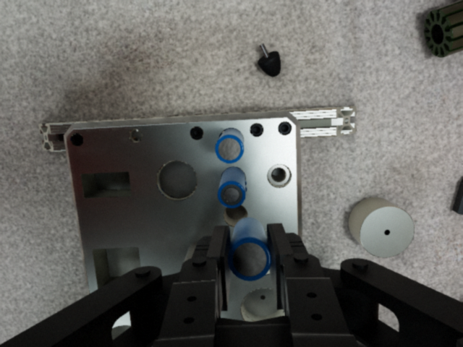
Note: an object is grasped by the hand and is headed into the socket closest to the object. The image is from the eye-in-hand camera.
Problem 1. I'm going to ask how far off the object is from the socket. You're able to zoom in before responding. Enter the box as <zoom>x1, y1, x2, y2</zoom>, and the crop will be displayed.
<zoom>150, 150, 340, 340</zoom>
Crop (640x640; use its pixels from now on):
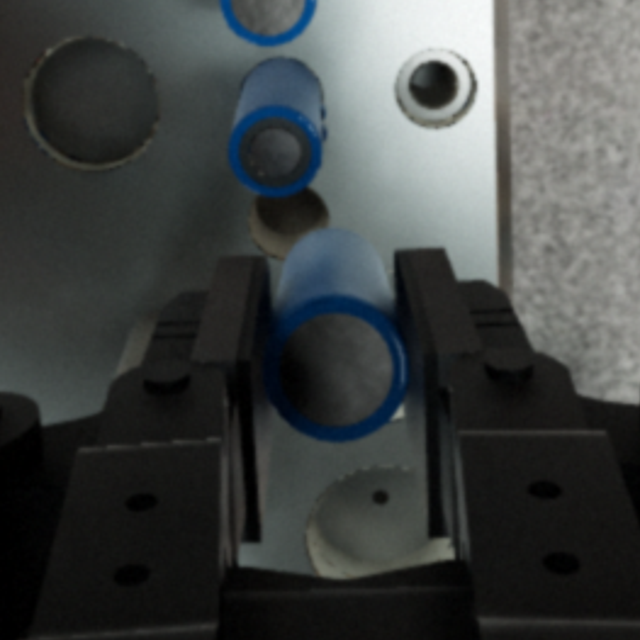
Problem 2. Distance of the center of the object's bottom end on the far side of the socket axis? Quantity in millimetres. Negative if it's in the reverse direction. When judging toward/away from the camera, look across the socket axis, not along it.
-11.4
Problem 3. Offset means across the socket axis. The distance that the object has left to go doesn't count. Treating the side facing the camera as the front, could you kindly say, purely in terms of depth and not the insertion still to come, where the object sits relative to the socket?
In front of it
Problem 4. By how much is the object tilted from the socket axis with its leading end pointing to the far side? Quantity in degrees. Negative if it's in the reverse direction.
11
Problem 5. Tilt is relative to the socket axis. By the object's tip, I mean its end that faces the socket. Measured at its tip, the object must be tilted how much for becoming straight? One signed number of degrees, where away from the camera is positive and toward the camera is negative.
-11°
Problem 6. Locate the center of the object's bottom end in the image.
(333, 278)
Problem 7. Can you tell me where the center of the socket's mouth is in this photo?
(288, 221)
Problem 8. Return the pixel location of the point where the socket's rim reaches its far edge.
(289, 259)
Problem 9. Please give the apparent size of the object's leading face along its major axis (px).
103
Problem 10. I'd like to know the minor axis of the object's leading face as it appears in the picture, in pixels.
101
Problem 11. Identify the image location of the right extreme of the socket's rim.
(328, 221)
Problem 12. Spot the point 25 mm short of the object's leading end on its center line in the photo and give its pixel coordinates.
(334, 306)
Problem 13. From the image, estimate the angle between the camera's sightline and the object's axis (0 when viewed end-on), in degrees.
10
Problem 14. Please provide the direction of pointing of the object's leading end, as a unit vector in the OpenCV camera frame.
[0.05, 0.00, 1.00]
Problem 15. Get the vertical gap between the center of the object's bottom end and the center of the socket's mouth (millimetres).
66.3
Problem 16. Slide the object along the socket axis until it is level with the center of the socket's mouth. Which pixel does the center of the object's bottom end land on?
(325, 174)
